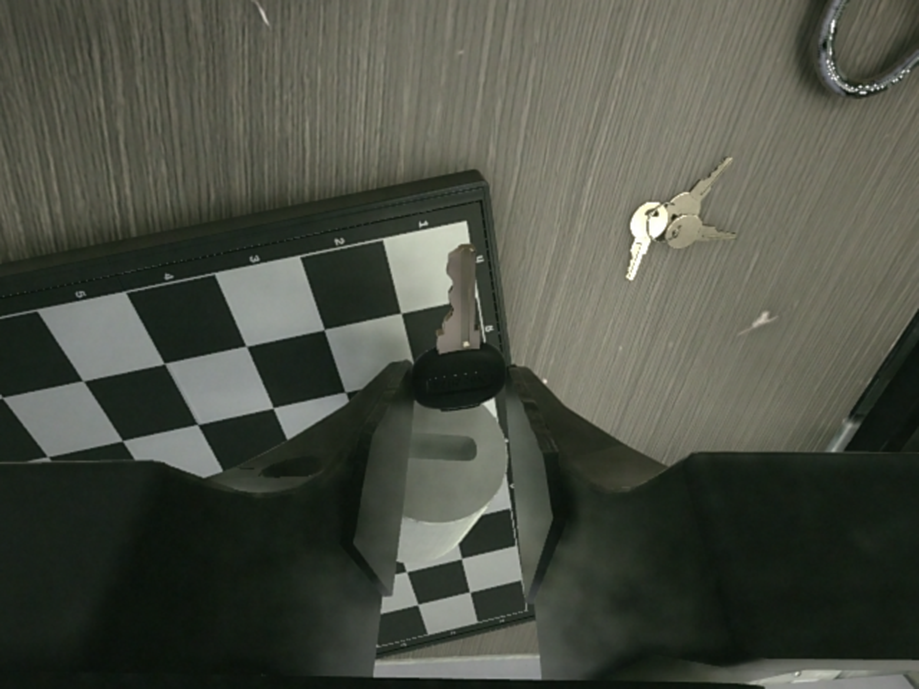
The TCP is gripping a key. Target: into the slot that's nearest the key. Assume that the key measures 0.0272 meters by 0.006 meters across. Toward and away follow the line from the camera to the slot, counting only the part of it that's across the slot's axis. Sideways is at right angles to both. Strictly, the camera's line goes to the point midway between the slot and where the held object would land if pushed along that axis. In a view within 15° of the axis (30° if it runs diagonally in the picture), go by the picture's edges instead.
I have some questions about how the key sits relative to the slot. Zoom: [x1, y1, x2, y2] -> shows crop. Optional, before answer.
[310, 210, 660, 560]
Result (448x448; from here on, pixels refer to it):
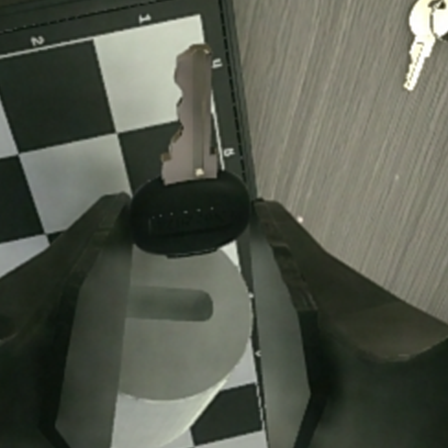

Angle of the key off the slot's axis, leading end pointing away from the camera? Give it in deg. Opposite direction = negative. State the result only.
5

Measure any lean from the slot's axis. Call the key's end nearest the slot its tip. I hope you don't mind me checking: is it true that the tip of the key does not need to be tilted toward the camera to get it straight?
No

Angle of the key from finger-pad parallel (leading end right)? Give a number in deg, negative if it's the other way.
-1

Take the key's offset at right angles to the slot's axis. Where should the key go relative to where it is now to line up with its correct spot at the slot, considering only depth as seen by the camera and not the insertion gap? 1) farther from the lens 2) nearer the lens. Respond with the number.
2

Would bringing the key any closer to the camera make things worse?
No

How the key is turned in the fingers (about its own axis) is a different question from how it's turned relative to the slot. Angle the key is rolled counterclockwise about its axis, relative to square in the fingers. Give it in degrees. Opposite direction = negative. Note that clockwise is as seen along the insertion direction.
9

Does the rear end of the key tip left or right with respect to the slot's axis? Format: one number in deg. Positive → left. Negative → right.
12

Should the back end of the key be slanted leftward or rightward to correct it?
It should be slanted rightward.

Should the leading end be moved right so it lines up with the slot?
no

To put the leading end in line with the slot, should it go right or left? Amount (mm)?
left, 1.6 mm

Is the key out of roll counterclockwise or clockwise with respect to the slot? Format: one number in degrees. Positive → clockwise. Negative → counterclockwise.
-7

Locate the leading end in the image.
(189, 247)

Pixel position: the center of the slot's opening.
(158, 302)

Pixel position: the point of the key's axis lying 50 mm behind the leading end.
(189, 105)

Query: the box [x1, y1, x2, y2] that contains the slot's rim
[101, 284, 213, 321]

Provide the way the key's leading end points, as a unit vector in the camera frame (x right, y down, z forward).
[0.00, 0.59, 0.81]

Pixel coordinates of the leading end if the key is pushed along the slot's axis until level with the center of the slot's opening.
(164, 302)

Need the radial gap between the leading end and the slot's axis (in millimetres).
1.8 mm
